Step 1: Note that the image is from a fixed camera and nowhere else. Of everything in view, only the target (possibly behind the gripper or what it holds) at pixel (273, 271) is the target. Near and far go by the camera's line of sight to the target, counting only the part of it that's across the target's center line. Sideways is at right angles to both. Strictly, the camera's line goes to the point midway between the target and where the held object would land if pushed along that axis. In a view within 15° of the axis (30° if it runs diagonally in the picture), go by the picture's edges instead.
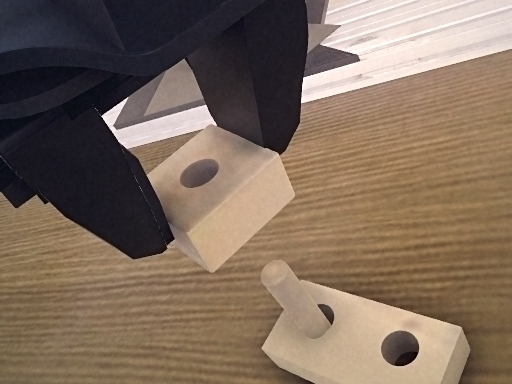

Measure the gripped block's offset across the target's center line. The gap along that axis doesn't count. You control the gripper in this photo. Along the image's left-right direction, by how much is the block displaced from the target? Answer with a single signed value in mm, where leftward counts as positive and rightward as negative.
+1.2 mm

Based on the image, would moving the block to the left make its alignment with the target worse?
Yes

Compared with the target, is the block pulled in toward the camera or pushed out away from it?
Pushed out

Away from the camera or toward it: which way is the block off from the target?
away

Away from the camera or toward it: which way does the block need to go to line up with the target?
toward

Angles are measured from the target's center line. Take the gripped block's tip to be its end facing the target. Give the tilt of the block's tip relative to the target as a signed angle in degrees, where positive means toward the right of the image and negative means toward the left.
-7°
